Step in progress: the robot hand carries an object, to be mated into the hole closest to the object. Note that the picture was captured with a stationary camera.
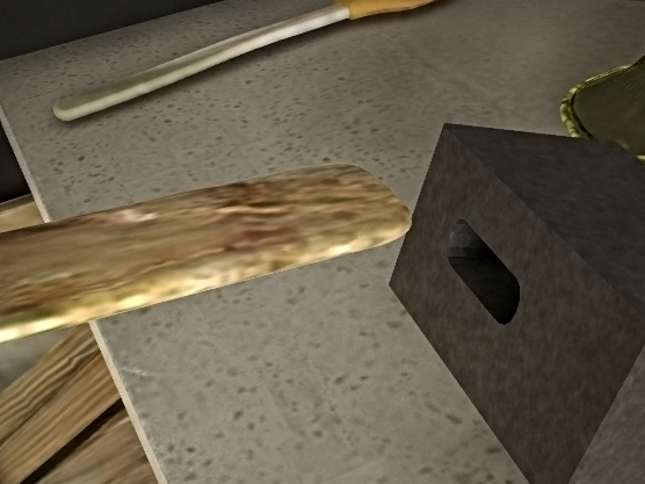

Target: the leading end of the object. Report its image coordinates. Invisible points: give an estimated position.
(389, 194)
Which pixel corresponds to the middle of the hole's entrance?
(481, 270)
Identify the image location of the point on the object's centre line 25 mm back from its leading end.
(275, 222)
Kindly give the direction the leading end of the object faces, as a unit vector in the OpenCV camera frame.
[0.87, -0.27, 0.42]
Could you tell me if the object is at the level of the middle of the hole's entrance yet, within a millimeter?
no
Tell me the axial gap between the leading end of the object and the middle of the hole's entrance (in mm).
30.9
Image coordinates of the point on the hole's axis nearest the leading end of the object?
(356, 266)
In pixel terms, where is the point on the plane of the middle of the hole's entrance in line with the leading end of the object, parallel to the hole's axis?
(521, 203)
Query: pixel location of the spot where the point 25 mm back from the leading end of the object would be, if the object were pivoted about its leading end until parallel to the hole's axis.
(268, 185)
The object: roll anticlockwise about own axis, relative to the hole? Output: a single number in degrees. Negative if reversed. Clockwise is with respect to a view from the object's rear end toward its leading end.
-2
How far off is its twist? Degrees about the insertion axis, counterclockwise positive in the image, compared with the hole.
-2
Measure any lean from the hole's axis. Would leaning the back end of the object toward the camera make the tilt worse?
Yes
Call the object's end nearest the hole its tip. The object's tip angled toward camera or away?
away
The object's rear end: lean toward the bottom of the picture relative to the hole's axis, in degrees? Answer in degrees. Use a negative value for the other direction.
15
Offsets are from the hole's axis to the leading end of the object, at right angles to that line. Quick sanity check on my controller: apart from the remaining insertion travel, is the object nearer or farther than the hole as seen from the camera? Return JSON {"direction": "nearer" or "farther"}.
{"direction": "nearer"}
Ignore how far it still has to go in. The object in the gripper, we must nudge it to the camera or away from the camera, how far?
Away from the camera, 12.4 mm.
